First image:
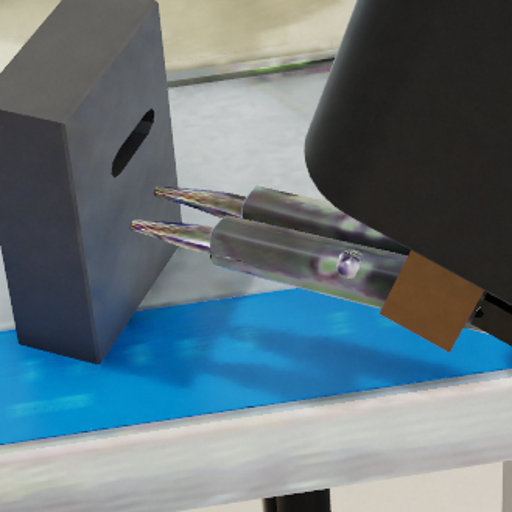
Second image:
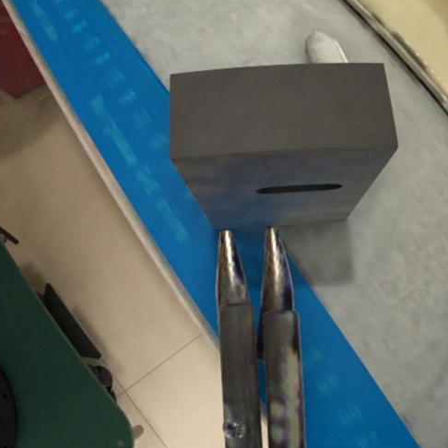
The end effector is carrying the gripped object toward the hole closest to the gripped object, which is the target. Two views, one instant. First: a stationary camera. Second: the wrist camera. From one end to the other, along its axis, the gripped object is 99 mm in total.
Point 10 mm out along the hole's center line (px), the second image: x=303, y=235
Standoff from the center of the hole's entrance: 6.8 mm
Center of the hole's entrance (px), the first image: x=133, y=142
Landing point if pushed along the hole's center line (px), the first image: x=109, y=198
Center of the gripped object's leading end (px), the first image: x=143, y=206
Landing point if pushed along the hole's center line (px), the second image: x=247, y=197
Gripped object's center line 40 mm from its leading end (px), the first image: x=351, y=256
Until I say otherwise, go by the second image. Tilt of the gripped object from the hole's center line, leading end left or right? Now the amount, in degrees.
0°
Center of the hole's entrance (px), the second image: x=299, y=188
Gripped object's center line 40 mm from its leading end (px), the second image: x=259, y=414
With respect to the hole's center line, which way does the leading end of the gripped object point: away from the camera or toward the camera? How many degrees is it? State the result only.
0°
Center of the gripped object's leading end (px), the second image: x=249, y=228
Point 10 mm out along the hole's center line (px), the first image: x=183, y=153
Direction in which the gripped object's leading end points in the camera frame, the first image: [-0.92, -0.22, 0.32]
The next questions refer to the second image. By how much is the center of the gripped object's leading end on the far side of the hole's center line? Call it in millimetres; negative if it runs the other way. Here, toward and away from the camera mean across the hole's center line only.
4.3
